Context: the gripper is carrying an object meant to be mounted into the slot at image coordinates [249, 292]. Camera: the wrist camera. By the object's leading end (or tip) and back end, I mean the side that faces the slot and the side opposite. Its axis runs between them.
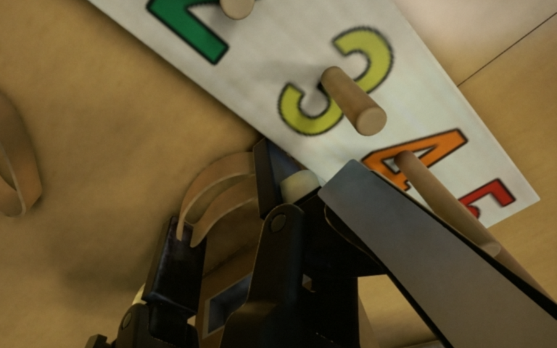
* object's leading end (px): [232, 208]
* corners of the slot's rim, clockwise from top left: [209, 299], [294, 247], [302, 281], [207, 334]
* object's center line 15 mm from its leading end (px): [206, 190]
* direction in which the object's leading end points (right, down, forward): [0.71, 0.57, 0.41]
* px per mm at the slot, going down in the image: 2.3
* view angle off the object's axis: 60 degrees
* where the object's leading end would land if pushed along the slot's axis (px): [284, 243]

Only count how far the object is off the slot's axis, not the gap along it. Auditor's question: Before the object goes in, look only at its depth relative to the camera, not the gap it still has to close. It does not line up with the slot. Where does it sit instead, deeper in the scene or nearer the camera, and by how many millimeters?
Nearer the camera, 6.7 mm

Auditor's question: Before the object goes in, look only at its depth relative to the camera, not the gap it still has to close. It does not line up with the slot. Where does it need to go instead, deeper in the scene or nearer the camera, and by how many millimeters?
Deeper in the scene, 6.7 mm

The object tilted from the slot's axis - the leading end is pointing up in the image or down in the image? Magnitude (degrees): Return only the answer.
0 degrees

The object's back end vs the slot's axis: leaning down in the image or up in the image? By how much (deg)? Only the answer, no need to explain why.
0 degrees
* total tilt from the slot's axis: 1 degree
